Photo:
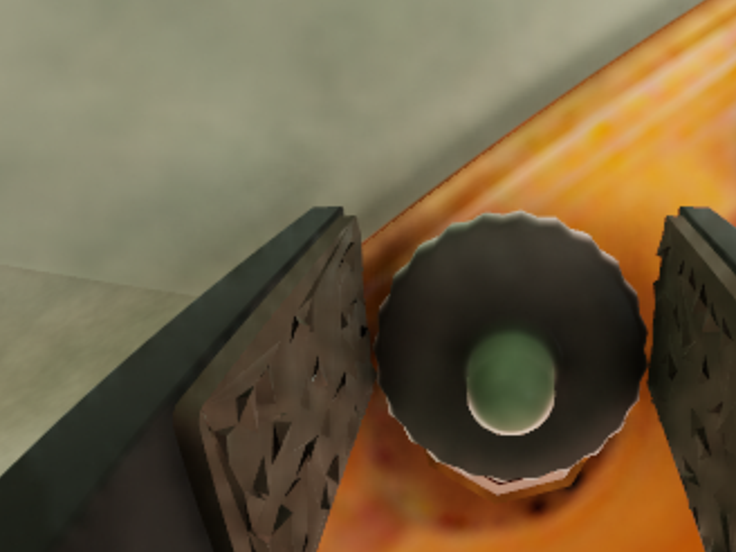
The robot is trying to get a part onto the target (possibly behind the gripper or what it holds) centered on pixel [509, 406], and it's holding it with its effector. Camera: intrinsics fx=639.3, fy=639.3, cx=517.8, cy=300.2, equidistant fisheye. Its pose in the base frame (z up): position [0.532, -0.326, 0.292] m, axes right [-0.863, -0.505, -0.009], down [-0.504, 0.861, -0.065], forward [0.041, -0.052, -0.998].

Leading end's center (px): (510, 340)
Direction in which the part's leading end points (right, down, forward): [-0.01, -0.20, 0.98]
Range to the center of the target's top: 9.6 cm
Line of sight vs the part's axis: 15°
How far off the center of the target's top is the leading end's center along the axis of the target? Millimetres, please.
Unclear from nearly end-on: about 2 to 13 mm. A look from the side would help.
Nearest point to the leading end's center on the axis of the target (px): (507, 411)
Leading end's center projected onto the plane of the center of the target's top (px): (511, 340)
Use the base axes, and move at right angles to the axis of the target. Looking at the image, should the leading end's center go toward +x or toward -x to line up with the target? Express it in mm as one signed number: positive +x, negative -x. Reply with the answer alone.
-5
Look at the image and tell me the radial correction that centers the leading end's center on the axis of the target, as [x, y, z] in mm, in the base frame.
[-4.6, 8.7, 0.0]
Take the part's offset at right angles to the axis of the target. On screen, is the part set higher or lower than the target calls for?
higher
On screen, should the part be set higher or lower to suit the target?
lower
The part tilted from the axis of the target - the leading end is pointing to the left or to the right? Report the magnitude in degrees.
Left, 1°
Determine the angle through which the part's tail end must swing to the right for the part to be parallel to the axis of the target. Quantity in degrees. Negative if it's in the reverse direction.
-1
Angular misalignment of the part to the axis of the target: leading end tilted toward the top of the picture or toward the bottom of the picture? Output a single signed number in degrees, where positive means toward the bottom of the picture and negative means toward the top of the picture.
-16
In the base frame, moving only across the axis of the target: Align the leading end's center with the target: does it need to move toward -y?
No
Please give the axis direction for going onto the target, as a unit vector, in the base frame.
[0.00, 0.00, -1.00]
